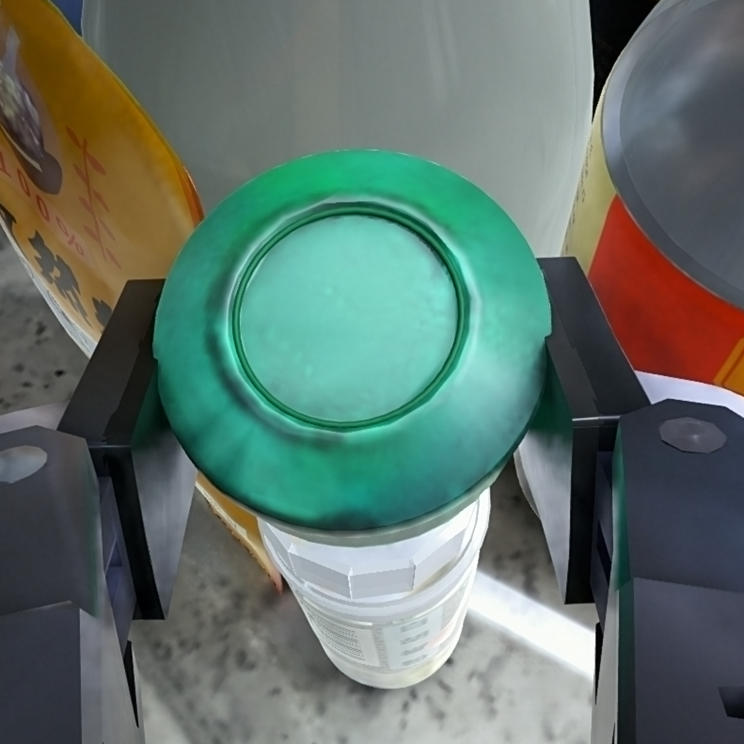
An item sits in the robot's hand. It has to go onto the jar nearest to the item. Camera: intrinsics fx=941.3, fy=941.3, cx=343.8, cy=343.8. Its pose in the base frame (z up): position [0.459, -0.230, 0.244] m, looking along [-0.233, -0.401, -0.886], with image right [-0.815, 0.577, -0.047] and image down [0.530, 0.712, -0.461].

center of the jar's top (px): (365, 454)
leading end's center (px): (360, 373)
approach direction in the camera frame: [0.05, 0.46, 0.89]
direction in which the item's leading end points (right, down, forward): [0.04, 0.35, 0.94]
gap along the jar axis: 31.6 mm
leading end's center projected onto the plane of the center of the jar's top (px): (367, 466)
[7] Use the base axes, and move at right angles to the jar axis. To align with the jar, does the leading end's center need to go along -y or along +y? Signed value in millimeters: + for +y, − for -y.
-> -1.7
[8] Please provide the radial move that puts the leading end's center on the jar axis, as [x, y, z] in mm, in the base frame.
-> [-0.8, -1.7, 0.0]
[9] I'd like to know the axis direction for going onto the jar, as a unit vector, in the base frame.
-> [0.00, 0.00, -1.00]
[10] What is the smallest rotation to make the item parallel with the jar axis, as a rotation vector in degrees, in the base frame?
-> [6, -4, 0]
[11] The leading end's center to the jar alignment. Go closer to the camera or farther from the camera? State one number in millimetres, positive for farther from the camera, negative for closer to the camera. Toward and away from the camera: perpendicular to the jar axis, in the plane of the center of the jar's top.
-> 1.8
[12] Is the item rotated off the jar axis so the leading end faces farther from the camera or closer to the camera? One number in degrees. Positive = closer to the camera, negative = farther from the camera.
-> -7
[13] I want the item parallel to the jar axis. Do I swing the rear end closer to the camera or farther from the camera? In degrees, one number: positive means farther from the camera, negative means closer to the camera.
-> 7
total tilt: 7°
